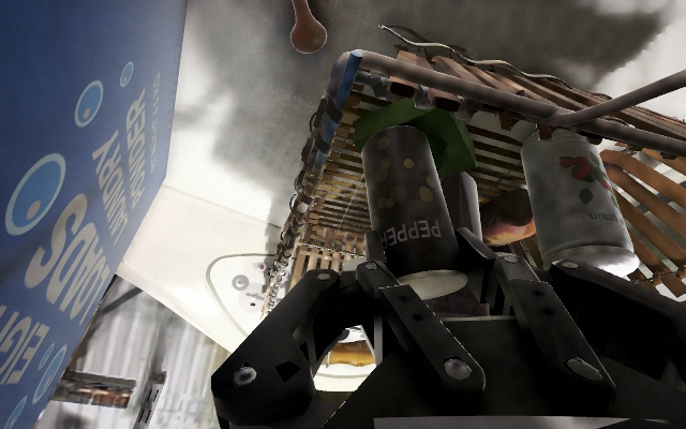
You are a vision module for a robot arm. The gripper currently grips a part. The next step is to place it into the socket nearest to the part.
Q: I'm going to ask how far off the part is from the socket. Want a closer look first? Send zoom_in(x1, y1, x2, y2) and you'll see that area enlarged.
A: zoom_in(210, 0, 520, 310)
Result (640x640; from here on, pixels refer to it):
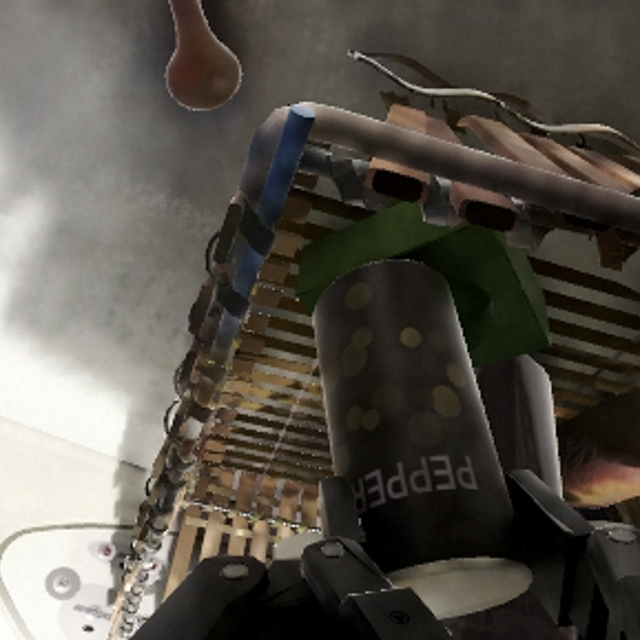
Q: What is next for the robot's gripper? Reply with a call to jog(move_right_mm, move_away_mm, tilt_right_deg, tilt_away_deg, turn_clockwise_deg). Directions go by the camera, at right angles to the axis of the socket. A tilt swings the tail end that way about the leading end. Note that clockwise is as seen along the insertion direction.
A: jog(14.8, 17.2, -12, -3, 0)
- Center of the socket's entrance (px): [427, 322]
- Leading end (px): [379, 305]
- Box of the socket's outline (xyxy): [362, 274, 496, 362]
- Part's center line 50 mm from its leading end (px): [411, 449]
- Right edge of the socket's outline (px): [495, 321]
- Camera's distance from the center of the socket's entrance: 22.1 cm
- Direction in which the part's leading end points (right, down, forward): [-0.09, -0.86, 0.50]
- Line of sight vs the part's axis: 50°
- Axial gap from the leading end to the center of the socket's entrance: 9 mm
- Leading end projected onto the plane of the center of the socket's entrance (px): [380, 284]
